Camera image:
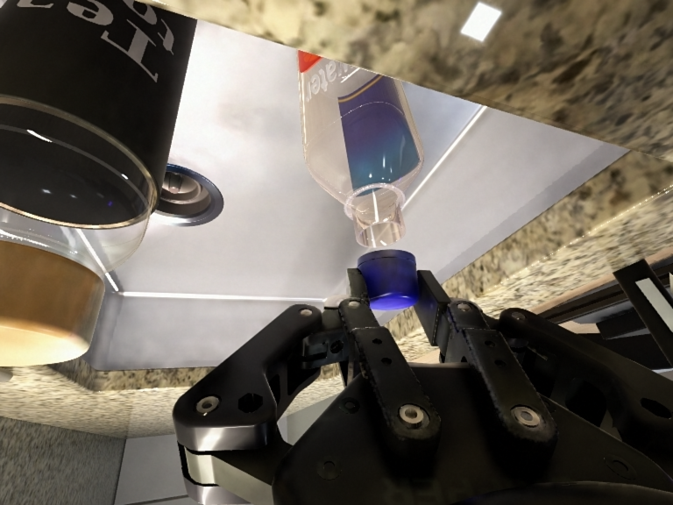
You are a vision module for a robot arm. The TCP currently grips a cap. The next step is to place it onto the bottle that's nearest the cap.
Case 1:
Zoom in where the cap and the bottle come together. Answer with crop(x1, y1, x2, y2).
crop(310, 200, 450, 340)
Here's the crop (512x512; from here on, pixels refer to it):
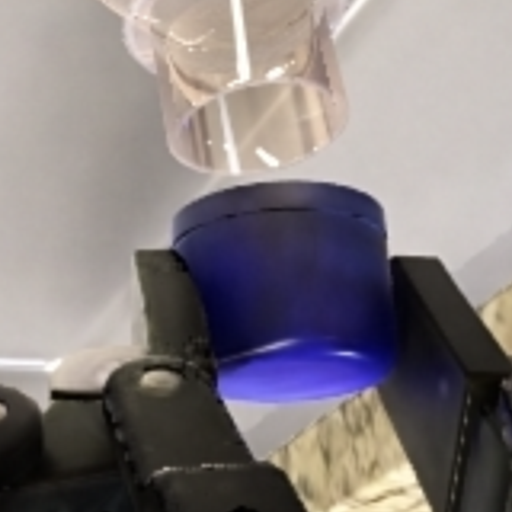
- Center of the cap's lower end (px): (275, 222)
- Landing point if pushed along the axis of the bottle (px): (265, 173)
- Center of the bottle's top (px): (258, 128)
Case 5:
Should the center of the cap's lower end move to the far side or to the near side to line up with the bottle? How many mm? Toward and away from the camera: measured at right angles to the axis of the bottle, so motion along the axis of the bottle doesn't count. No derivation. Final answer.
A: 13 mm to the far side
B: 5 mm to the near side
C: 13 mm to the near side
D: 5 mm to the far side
C
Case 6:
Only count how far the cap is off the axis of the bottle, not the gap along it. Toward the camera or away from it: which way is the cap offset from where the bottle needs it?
Away
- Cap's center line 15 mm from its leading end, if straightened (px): (295, 317)
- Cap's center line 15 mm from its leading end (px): (283, 322)
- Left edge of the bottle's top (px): (168, 147)
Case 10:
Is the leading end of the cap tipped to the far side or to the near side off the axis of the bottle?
Near side
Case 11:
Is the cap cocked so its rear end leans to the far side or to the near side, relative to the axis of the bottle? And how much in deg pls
5° to the far side
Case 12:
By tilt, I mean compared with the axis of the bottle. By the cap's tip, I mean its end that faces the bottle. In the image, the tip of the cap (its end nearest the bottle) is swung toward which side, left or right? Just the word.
right
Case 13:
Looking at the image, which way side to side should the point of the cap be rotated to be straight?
Left
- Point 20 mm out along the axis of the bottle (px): (285, 257)
